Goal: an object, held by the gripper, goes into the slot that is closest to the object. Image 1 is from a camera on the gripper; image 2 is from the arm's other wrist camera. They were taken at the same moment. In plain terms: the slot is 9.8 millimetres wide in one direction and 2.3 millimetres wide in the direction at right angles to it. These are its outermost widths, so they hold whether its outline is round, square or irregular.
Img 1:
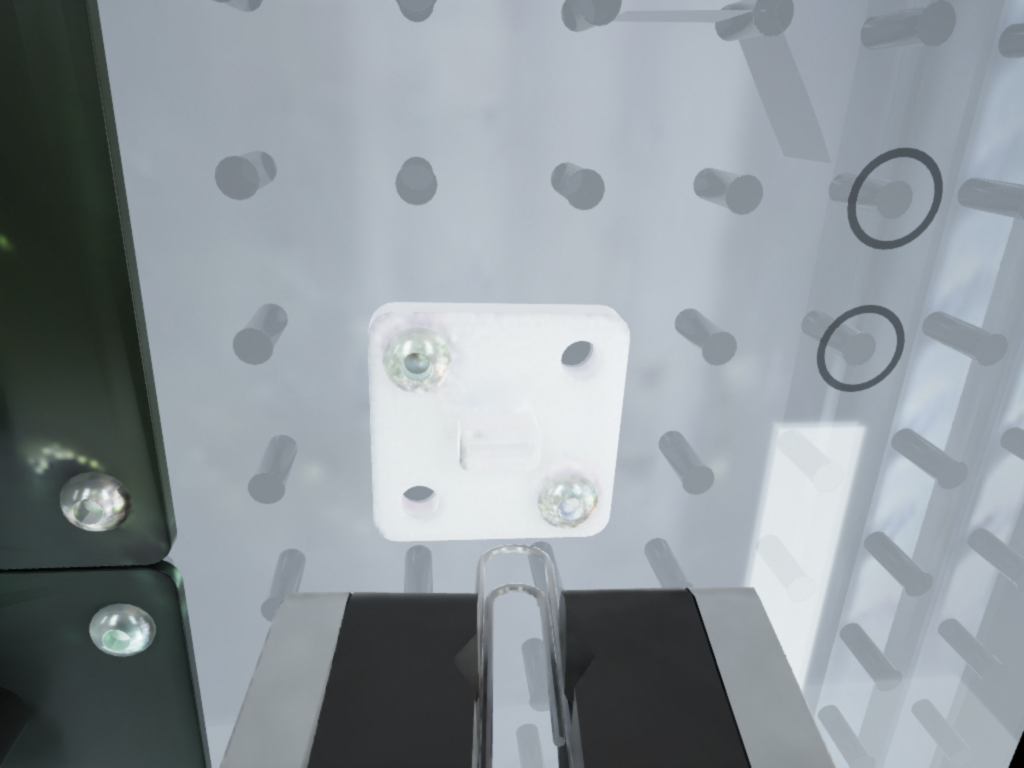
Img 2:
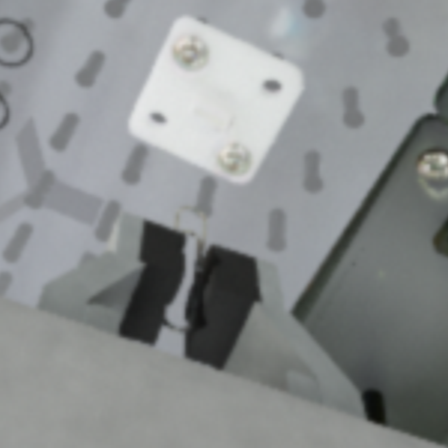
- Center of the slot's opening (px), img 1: (500, 450)
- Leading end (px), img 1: (513, 545)
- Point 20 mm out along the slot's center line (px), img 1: (516, 523)
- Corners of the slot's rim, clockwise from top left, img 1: (468, 444), (532, 443), (532, 456), (468, 457)
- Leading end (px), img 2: (193, 207)
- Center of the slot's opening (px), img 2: (210, 117)
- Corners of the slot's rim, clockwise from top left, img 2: (196, 107), (228, 121), (225, 128), (193, 113)
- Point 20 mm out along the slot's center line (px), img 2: (201, 156)
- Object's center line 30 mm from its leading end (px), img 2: (179, 312)
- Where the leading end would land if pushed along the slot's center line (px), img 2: (209, 136)
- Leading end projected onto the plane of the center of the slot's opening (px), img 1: (487, 416)
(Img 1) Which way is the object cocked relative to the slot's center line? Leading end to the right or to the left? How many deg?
Right, 4°
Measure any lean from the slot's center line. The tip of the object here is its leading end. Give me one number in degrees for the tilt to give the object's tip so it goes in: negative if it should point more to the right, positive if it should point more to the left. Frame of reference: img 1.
+4°
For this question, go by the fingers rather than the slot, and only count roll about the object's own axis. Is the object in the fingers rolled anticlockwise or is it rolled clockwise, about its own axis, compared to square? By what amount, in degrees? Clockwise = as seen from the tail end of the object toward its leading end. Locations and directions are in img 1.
0°
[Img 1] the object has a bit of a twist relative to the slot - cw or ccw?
ccw
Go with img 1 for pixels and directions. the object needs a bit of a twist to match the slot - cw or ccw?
cw
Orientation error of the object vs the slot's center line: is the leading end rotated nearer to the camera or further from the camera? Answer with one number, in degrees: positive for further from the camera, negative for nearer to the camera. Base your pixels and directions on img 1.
7
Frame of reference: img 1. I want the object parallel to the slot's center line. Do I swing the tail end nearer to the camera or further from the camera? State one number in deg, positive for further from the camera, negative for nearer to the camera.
7
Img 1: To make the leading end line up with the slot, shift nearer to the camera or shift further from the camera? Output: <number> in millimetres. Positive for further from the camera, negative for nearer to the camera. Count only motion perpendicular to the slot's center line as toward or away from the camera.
6
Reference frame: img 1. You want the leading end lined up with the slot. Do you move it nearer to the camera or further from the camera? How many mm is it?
Further, 6 mm
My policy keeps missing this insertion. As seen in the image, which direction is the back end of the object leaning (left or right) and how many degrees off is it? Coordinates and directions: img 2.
Right, 4 degrees
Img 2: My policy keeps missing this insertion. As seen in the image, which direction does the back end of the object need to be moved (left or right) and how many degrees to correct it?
Left, 4 degrees
